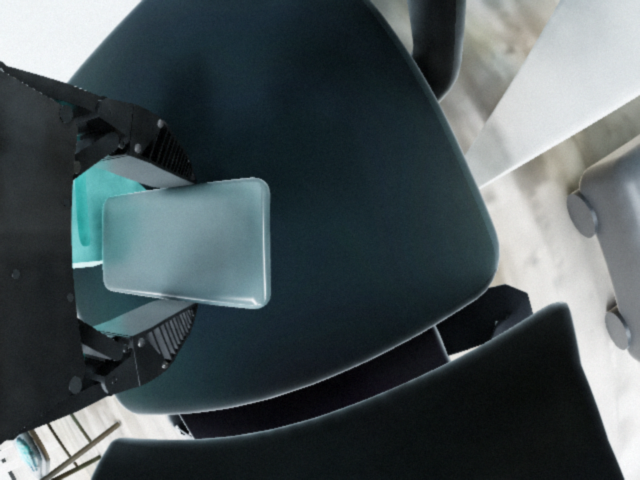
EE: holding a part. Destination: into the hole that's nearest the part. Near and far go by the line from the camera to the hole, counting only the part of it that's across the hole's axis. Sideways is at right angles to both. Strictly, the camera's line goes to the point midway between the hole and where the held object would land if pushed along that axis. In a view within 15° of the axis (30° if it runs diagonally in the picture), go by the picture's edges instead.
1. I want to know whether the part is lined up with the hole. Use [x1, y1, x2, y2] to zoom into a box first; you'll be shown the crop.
[30, 110, 300, 380]
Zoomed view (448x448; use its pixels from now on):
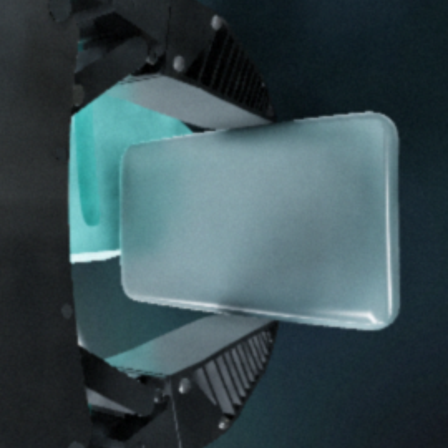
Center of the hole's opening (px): [85, 150]
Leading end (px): [123, 221]
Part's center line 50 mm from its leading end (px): [200, 221]
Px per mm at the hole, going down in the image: 2.3
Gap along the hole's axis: 7.7 mm
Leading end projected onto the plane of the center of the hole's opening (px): [114, 225]
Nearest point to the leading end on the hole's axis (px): [94, 145]
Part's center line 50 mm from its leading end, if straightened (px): [197, 193]
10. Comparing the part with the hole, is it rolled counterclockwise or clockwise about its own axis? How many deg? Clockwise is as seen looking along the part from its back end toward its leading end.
Clockwise, 1°
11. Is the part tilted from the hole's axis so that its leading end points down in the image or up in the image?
Up
